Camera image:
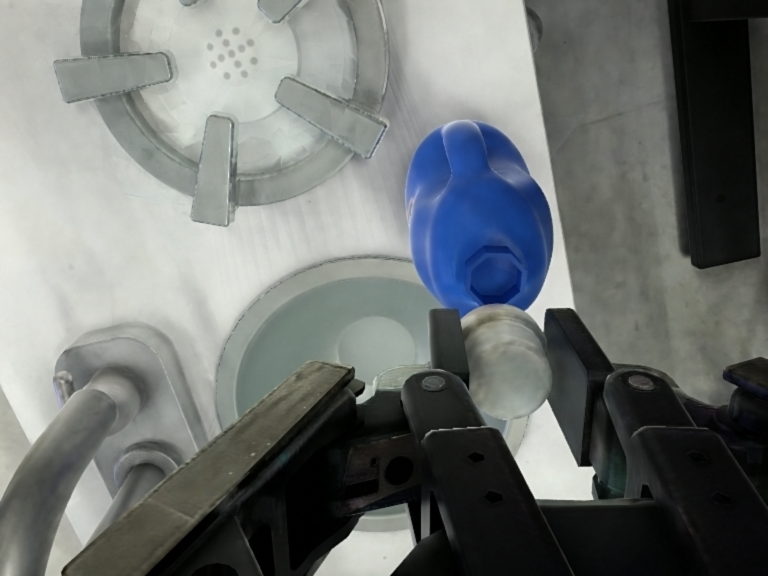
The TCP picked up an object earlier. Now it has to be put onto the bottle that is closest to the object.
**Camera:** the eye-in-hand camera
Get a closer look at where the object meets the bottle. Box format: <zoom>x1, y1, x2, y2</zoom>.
<zoom>390, 220, 600, 430</zoom>
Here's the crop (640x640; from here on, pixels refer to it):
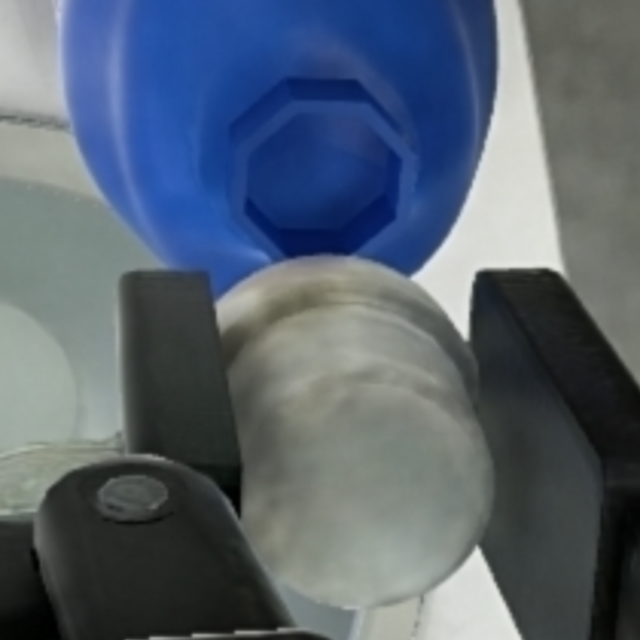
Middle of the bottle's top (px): [323, 187]
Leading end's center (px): [322, 392]
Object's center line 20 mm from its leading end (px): [358, 476]
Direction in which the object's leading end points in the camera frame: [0.02, -0.23, 0.97]
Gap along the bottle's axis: 40 mm
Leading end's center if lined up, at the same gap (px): [383, 353]
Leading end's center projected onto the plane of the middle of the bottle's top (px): [273, 220]
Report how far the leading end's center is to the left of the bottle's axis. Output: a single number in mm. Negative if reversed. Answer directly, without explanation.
6
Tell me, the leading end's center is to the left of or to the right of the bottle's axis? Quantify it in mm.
Left, 6 mm
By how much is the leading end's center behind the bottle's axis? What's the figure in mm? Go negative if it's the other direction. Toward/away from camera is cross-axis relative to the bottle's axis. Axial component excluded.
2
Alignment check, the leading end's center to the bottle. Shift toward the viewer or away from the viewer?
Toward
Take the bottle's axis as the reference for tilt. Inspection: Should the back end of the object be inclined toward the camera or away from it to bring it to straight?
The back end should be inclined 7° away from the camera.
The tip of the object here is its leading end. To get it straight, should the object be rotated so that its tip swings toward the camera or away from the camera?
Toward the camera
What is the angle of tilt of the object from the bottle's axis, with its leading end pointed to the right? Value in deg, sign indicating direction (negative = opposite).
-3
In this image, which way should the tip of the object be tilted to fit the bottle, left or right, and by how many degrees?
Right, 3 degrees
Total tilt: 8°
